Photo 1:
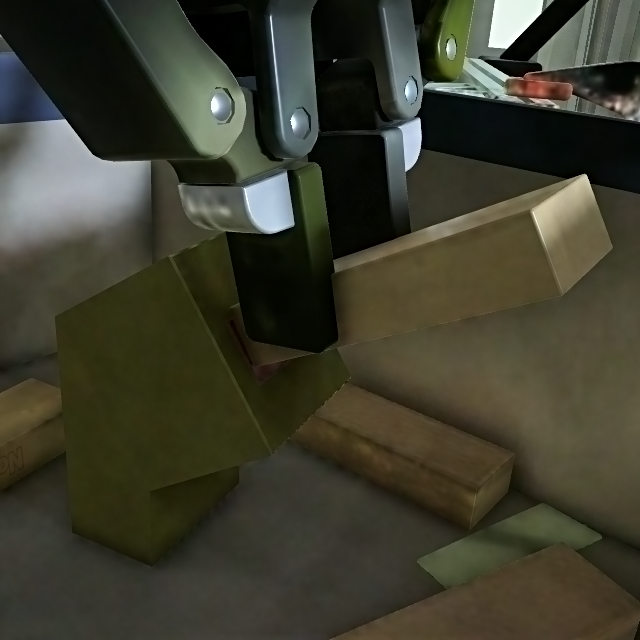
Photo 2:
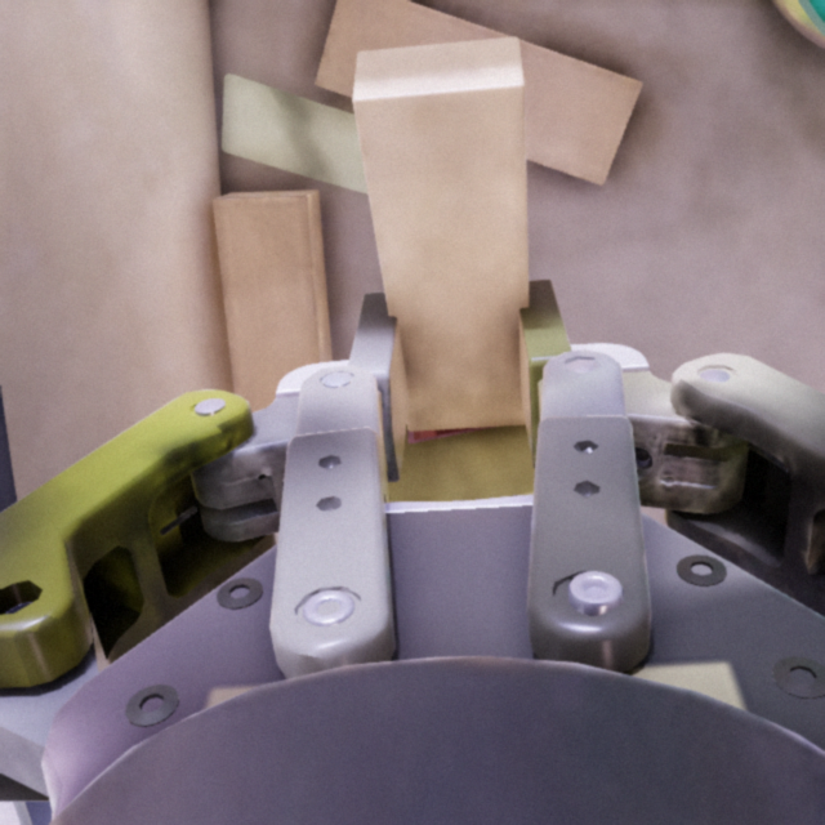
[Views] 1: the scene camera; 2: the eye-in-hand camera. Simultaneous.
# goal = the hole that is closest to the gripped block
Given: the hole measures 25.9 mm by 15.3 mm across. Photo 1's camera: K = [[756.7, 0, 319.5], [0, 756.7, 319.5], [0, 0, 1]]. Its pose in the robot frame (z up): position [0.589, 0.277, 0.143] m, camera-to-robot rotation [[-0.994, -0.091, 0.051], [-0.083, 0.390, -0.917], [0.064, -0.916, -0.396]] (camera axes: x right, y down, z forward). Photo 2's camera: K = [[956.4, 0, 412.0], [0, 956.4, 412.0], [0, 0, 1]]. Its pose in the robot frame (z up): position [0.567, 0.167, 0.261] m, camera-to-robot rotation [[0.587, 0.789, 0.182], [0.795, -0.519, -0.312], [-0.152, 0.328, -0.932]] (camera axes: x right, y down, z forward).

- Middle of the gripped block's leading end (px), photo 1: (276, 317)
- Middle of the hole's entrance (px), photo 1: (272, 332)
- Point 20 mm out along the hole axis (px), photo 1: (339, 304)
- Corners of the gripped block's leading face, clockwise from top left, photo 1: (227, 308), (296, 272), (320, 326), (253, 368)
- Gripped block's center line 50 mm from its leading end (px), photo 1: (451, 266)
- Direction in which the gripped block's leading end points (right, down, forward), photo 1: [-0.71, 0.19, 0.68]
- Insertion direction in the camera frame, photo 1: [-0.78, 0.31, 0.54]
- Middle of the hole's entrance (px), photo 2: (471, 399)
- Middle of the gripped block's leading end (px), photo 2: (468, 402)
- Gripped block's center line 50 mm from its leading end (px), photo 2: (450, 205)
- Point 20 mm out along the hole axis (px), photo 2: (445, 339)
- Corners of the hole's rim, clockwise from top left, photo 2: (412, 384), (527, 360), (534, 416), (413, 440)
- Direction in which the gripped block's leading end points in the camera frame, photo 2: [0.11, 0.66, 0.74]
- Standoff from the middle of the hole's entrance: 2.8 mm
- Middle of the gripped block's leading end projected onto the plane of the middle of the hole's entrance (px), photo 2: (471, 410)
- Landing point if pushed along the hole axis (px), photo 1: (267, 321)
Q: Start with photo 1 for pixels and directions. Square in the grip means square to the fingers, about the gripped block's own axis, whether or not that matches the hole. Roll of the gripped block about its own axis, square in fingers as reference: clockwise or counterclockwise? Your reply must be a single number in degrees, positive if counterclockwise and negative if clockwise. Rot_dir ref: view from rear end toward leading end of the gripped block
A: -1
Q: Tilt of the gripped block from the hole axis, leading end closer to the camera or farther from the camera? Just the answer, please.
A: Farther
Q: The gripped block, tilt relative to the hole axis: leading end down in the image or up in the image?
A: Up
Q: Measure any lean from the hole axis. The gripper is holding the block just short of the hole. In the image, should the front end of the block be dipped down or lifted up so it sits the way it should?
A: down
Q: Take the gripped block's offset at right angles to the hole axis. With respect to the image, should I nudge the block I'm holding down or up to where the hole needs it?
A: down
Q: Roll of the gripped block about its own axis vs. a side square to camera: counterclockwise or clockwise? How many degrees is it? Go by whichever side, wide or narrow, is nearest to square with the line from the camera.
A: Counterclockwise, 10°
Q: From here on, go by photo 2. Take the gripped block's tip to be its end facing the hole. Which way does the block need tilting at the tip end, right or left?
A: Right
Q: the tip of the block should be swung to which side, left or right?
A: right
